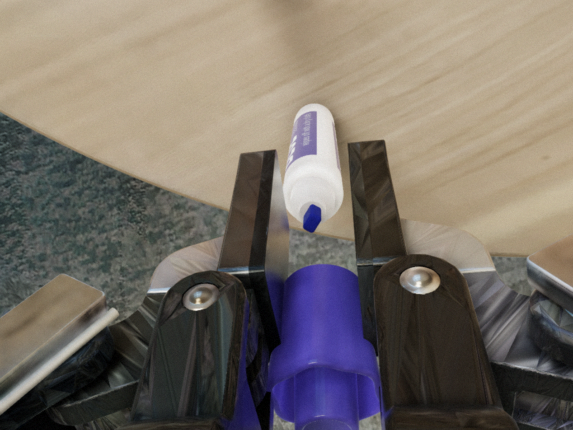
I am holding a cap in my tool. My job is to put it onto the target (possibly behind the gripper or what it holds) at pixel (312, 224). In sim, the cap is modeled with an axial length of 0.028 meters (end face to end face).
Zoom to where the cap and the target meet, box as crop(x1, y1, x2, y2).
crop(190, 140, 480, 430)
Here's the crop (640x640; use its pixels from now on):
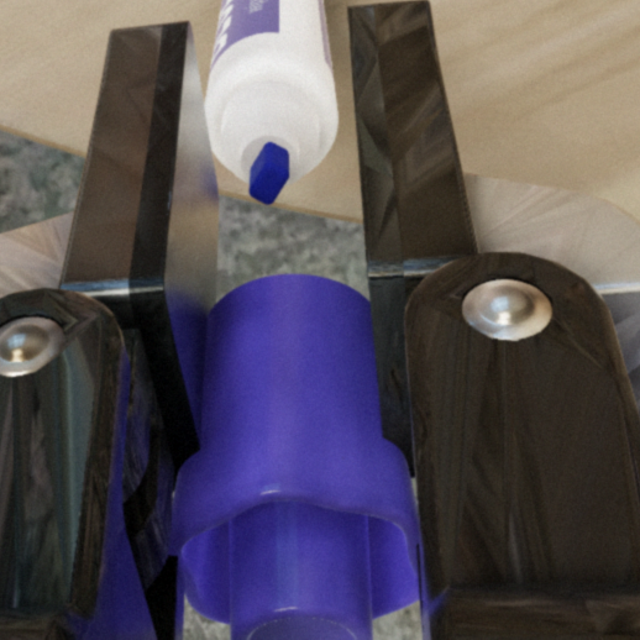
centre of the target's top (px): (269, 186)
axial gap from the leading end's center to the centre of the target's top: 32.4 mm
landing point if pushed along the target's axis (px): (289, 186)

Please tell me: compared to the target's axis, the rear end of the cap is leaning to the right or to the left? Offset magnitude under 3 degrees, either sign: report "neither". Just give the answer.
neither

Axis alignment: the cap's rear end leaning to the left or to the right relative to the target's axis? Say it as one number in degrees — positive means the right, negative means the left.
+1
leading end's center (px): (292, 335)
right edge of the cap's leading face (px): (384, 335)
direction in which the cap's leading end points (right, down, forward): [0.03, -0.65, 0.76]

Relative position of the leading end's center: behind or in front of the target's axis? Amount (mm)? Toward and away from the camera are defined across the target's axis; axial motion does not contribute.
0.1 mm behind

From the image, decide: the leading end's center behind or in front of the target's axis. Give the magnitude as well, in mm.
0.1 mm behind

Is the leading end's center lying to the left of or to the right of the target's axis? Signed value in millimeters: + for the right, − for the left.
+2.3

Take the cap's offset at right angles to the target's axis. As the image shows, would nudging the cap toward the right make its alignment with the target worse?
Yes
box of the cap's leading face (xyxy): [202, 272, 382, 393]
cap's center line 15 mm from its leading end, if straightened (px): (294, 438)
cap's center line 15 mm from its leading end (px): (296, 482)

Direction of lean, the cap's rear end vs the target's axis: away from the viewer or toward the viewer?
away

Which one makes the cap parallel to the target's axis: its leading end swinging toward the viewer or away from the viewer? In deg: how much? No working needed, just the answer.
18 degrees away
